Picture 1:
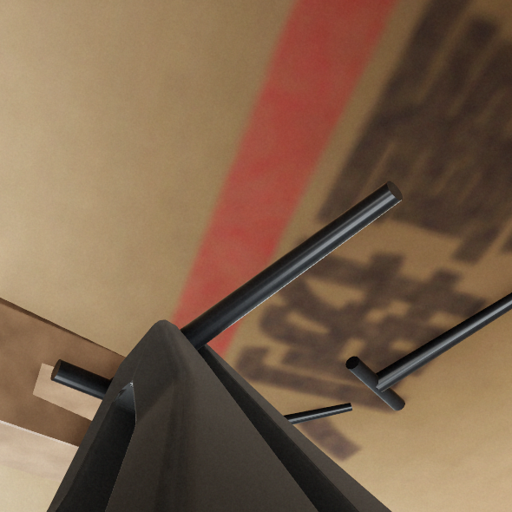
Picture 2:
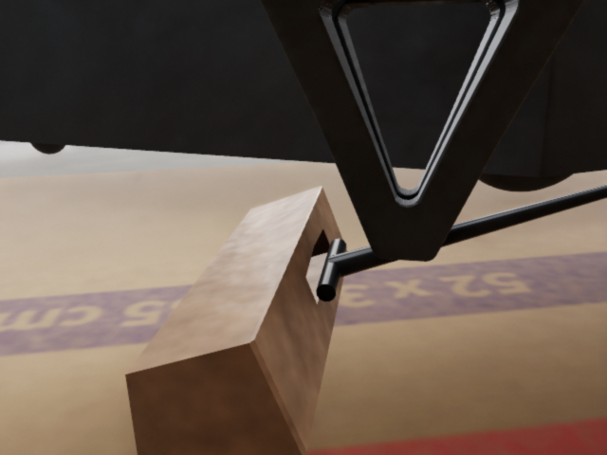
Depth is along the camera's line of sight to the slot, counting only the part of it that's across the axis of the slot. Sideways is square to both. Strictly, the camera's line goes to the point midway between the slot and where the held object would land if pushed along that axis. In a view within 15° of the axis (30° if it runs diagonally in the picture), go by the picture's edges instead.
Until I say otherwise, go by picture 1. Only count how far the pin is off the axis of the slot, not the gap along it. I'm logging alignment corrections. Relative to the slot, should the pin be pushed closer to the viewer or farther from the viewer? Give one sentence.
It should be pushed closer to the viewer.
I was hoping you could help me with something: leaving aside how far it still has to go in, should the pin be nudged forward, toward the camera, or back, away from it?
forward
